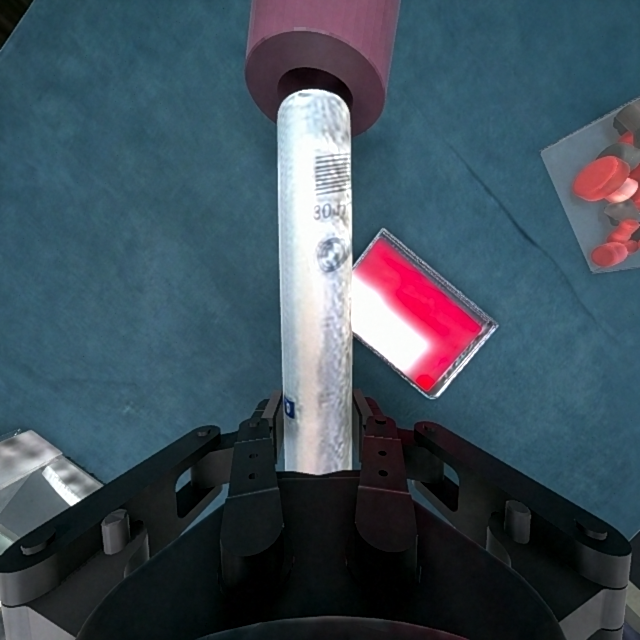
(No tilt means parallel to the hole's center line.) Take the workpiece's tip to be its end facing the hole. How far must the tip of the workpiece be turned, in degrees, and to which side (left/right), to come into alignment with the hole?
9 degrees, right

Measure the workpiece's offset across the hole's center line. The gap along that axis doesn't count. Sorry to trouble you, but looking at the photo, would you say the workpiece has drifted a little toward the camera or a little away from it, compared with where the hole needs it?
toward

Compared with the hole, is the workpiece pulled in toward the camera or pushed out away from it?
Pulled in

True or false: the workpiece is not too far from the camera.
True
